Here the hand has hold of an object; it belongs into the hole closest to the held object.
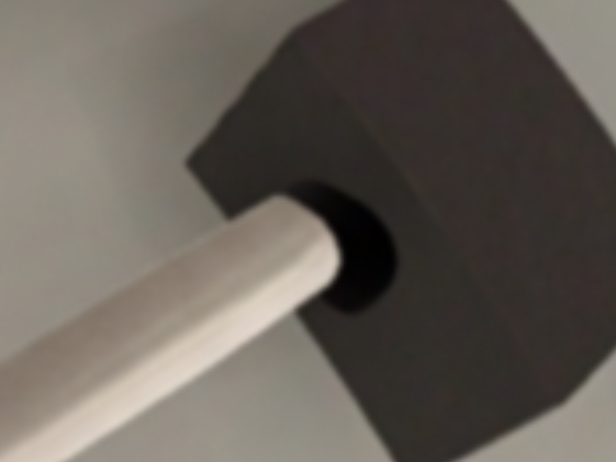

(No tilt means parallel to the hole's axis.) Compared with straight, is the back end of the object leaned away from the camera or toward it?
Away from the camera
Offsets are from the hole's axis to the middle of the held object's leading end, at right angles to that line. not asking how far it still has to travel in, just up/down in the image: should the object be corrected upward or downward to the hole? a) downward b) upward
a
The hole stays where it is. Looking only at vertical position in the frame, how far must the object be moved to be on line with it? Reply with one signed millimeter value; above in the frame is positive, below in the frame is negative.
-2.9 mm
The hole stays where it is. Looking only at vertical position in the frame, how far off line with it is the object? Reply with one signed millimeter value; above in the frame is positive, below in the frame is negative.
+2.9 mm
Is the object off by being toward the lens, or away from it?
Toward the lens, 7.3 mm.
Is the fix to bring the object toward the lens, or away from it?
Away from the lens, 7.3 mm.
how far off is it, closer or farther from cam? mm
closer, 7.3 mm
